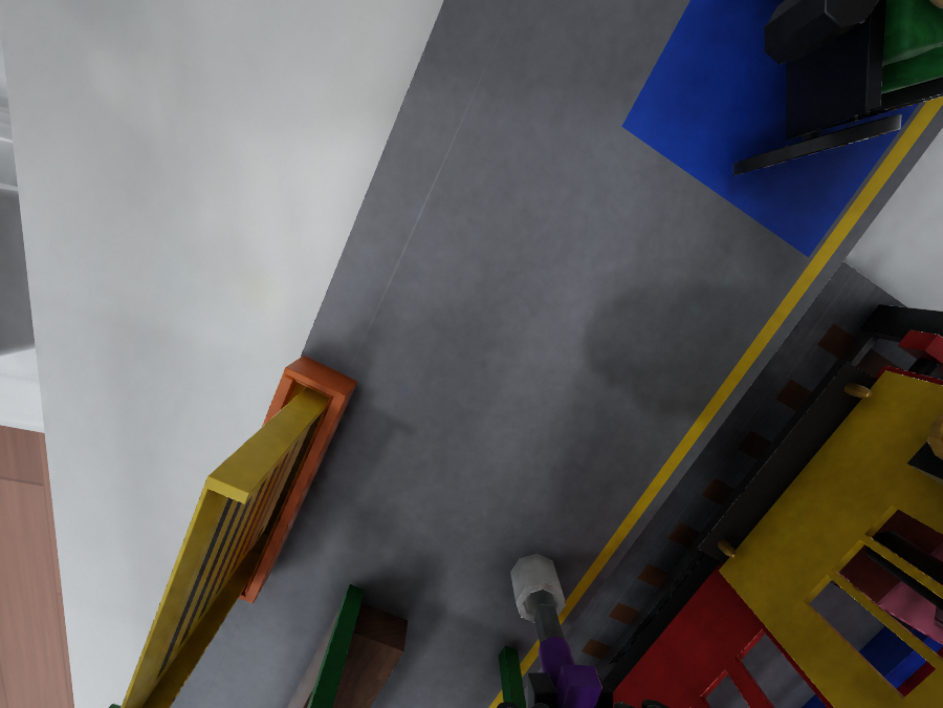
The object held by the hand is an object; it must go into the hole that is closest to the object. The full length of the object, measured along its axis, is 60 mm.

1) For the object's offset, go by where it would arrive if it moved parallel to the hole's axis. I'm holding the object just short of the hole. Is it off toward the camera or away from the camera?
It's off toward the camera.

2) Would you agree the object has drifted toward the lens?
Yes
